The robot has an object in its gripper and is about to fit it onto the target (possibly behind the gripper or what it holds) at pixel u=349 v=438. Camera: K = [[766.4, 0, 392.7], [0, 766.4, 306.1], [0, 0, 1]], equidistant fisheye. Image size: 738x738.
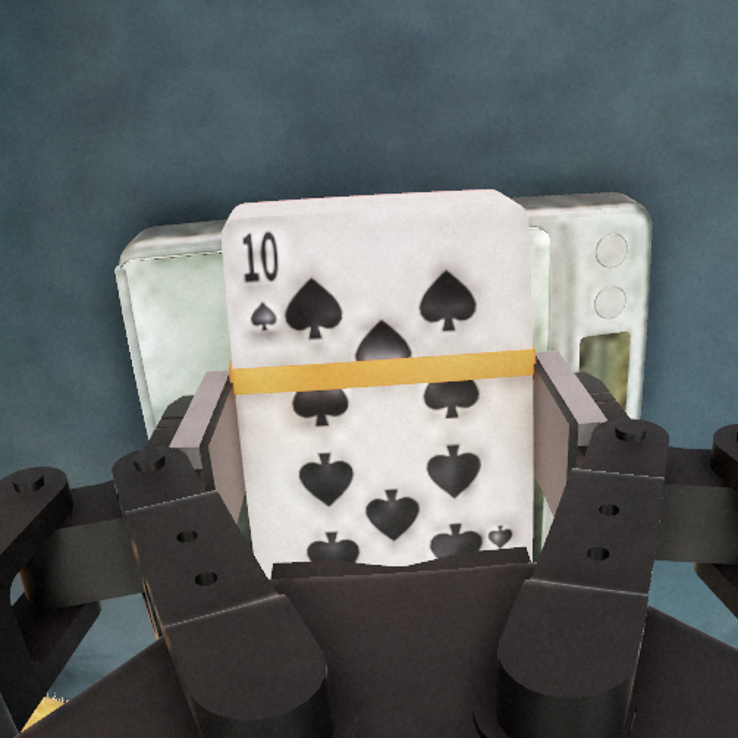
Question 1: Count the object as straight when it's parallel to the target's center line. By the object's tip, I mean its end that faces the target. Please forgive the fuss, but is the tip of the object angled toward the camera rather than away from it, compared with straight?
No
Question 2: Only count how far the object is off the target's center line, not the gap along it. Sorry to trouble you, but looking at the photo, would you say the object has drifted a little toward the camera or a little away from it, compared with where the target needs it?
toward
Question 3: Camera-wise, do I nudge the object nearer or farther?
farther
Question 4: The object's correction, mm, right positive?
-7 mm
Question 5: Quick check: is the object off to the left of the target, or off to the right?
It's off to the right.
